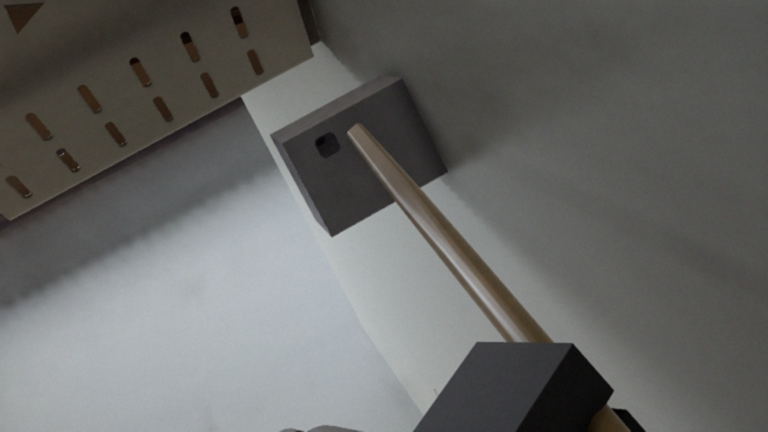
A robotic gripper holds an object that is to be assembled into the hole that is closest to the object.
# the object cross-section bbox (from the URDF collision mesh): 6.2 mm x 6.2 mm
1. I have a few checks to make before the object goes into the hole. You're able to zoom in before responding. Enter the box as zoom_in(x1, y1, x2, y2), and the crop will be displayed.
zoom_in(290, 80, 400, 190)
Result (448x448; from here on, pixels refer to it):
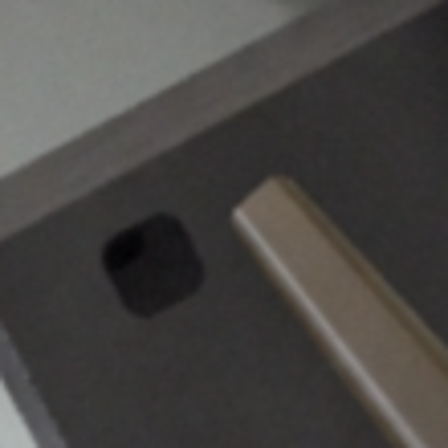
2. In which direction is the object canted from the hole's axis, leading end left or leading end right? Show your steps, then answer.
Leading end at (276, 220)
50 mm back along its center line: (374, 338)
If it were straight, that would be at (435, 286)
The difference has a component of 60.6 px left
At about 14.47 px/mm, that's 60.6 / 14.47 = 4.2 mm
Its rear end leans asin(4.2 / 50) = 5° that way, so its leading end points right
Answer: Right
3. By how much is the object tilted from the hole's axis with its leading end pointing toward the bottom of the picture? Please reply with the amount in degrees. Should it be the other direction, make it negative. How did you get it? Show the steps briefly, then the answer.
Leading end at (276, 220)
50 mm back along its center line: (374, 338)
If it were straight, that would be at (435, 286)
The difference has a component of 50.6 px toward the bottom of the picture
At about 14.85 px/mm, that's 50.6 / 14.85 = 3.4 mm
Its rear end leans asin(3.4 / 50) = 4° that way, so its leading end points toward the top of the picture
Answer: -4
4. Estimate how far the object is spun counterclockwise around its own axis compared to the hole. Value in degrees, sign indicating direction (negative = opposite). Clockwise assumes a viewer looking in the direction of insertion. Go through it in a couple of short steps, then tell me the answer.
Across its leading end, its midline runs from (248, 247) to (304, 193)
Matched to the hole, that would run from (242, 238) to (310, 202)
So it's rolled about 16° counterclockwise
Answer: 16
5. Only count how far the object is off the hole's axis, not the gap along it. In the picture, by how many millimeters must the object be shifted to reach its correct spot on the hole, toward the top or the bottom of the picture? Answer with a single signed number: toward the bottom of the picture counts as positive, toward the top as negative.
+6.0 mm
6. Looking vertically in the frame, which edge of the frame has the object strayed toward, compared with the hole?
The top edge
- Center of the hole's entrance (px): (153, 265)
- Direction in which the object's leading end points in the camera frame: [-0.16, -0.24, 0.96]
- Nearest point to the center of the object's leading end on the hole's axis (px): (211, 296)
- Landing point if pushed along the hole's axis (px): (214, 194)
